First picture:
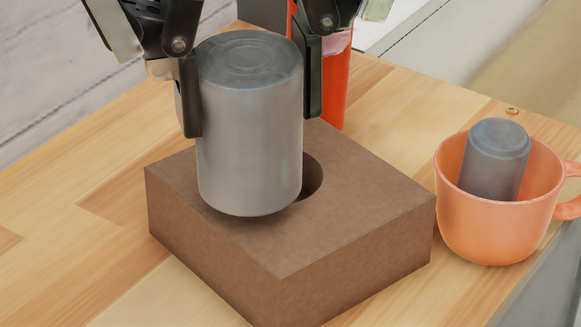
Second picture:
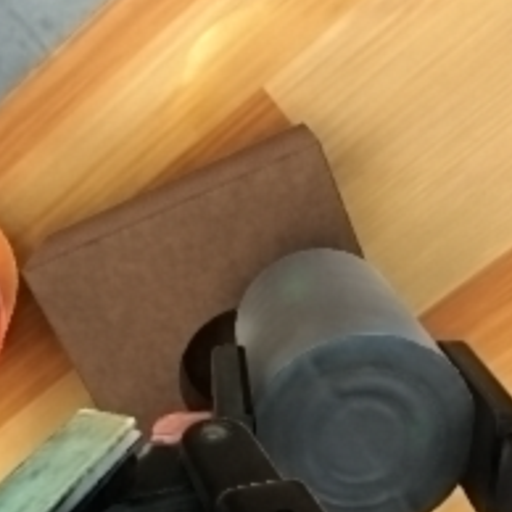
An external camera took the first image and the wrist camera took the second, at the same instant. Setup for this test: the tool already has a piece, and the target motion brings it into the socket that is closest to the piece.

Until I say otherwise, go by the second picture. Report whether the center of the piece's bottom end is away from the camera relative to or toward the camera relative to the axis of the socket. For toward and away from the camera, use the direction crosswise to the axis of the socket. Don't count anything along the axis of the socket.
toward
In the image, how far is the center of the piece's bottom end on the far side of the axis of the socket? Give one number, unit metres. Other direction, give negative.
-0.0165
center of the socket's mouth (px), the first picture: (272, 174)
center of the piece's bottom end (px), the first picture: (250, 184)
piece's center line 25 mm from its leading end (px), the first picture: (248, 135)
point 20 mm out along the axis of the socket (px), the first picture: (272, 137)
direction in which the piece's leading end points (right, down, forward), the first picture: [0.00, 0.80, 0.60]
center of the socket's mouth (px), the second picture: (256, 378)
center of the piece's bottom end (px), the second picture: (317, 327)
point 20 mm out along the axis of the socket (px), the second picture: (260, 410)
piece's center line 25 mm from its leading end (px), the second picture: (332, 365)
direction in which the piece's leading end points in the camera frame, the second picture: [-0.04, -0.35, 0.94]
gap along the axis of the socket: 0.0123 m
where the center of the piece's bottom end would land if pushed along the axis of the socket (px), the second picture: (311, 311)
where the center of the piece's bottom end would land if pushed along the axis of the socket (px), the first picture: (250, 207)
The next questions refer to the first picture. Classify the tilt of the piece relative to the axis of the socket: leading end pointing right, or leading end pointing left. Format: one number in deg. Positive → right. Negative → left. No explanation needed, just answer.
0
